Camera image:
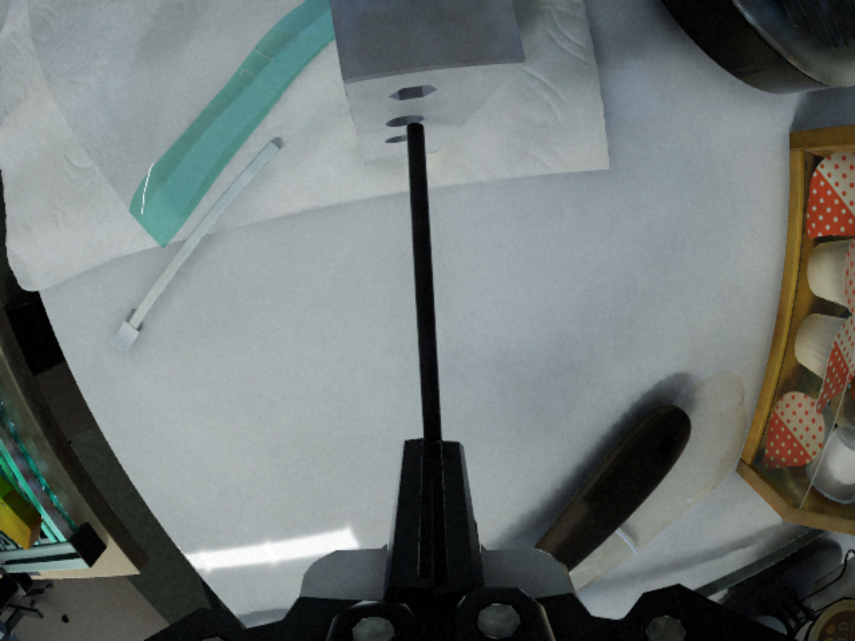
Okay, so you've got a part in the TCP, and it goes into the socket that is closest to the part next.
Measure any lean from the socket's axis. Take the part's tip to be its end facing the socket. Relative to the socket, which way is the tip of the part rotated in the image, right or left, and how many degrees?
Right, 7 degrees

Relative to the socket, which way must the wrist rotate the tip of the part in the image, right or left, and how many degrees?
Left, 7 degrees

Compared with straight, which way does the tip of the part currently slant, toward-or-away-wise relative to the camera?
Away from the camera

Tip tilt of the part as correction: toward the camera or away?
As correction, the tip should be tilted 14° toward the camera.

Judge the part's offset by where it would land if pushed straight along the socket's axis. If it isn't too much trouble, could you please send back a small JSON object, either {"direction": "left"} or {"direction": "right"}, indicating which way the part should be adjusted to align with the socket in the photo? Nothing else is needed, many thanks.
{"direction": "left"}

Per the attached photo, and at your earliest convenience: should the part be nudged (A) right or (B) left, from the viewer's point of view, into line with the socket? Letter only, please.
B
